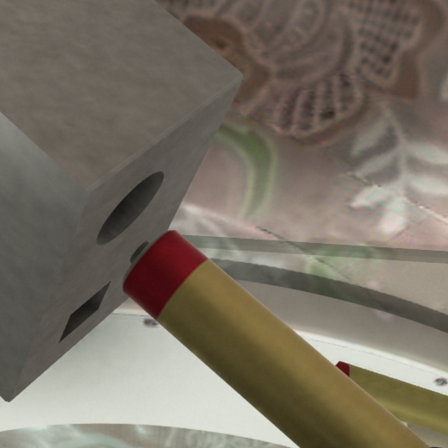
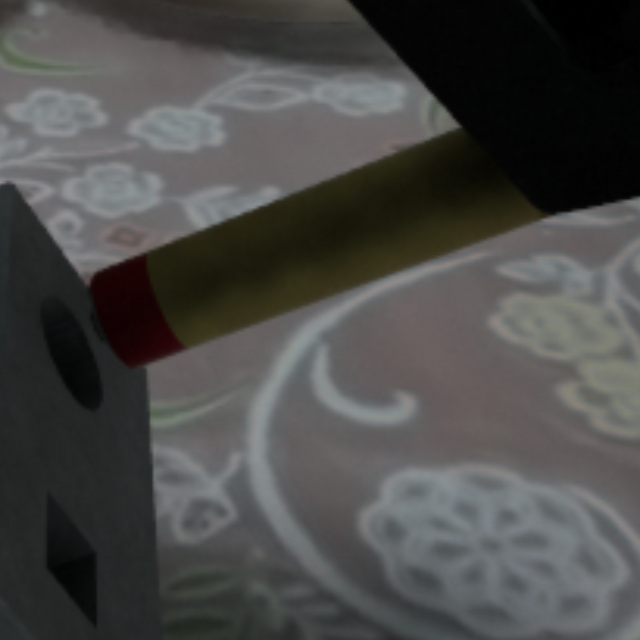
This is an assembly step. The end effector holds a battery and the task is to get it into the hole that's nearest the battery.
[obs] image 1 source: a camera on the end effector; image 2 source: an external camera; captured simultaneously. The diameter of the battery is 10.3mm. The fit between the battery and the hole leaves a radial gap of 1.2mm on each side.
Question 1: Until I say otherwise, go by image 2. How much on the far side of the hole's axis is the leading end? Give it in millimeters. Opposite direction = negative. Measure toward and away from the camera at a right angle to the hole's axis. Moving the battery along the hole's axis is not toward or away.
-3
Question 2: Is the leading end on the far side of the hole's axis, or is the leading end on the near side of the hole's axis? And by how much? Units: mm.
3 mm to the near side
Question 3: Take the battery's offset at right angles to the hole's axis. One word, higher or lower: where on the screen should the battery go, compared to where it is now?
lower
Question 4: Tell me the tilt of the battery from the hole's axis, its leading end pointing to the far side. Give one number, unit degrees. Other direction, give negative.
-1
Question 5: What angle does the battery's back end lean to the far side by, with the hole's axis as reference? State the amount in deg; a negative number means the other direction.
1
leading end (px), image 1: [138, 251]
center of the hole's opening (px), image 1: [130, 208]
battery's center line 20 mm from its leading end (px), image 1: [258, 354]
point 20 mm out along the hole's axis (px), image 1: [245, 312]
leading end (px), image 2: [98, 326]
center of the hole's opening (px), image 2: [71, 352]
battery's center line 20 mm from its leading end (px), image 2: [289, 253]
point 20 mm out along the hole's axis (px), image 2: [253, 280]
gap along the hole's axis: 5 mm
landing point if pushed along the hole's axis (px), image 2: [57, 343]
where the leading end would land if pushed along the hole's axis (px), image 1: [112, 227]
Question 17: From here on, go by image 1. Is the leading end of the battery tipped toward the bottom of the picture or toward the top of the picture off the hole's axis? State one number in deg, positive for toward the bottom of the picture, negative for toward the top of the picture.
2
